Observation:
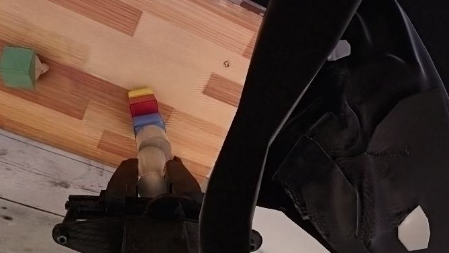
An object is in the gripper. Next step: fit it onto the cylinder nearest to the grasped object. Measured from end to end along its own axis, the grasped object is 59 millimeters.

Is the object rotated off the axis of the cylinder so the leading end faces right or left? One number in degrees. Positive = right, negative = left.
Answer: 4
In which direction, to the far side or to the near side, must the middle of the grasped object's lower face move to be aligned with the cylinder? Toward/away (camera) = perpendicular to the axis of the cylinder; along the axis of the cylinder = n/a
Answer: Near side
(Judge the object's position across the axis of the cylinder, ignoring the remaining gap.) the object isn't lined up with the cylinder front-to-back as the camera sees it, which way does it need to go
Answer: forward, toward the camera
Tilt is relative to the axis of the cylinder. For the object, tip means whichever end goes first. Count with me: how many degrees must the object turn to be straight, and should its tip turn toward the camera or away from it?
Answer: 7 degrees, toward the camera.
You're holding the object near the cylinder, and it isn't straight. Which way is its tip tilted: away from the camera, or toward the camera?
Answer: away
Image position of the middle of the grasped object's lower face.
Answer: (151, 159)
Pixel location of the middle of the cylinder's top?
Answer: (155, 151)
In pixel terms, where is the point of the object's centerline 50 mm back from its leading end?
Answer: (152, 187)
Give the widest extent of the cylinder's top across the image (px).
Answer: 34 px
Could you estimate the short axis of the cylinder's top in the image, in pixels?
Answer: 31 px
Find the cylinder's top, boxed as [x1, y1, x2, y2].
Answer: [138, 135, 171, 166]
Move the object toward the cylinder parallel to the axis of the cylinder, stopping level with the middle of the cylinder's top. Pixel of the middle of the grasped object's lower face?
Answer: (150, 157)
